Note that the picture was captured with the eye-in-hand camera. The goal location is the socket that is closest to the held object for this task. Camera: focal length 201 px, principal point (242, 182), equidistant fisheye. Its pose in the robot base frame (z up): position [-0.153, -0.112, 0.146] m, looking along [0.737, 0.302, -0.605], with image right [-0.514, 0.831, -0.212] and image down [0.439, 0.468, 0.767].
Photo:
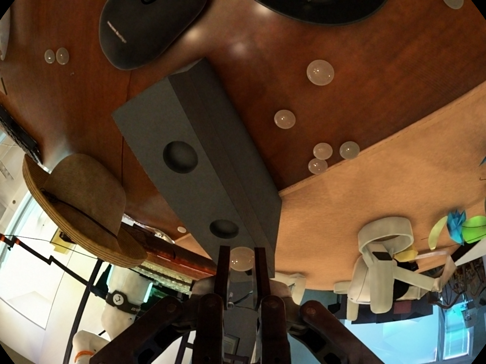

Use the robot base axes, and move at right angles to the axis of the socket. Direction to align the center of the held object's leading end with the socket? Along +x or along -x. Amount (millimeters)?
+x, 6.0 mm
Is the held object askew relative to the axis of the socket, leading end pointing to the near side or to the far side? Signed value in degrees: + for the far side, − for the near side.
15
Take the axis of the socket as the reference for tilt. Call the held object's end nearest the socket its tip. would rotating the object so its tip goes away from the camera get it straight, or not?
no
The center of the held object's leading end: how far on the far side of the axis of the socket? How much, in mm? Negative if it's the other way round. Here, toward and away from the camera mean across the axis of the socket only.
0.7
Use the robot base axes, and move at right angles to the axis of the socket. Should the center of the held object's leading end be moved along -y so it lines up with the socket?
Yes
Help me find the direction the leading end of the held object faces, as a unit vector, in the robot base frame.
[0.53, 0.12, -0.84]
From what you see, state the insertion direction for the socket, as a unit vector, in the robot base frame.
[0.30, 0.05, -0.95]
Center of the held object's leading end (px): (241, 255)
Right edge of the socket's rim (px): (239, 232)
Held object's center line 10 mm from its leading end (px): (241, 265)
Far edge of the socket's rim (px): (223, 238)
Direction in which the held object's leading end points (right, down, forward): [0.01, -0.35, 0.93]
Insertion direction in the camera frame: [0.09, -0.57, 0.81]
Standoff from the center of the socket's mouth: 19.8 mm
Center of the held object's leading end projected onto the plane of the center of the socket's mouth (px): (244, 233)
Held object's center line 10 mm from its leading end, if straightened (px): (240, 267)
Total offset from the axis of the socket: 15.3 mm
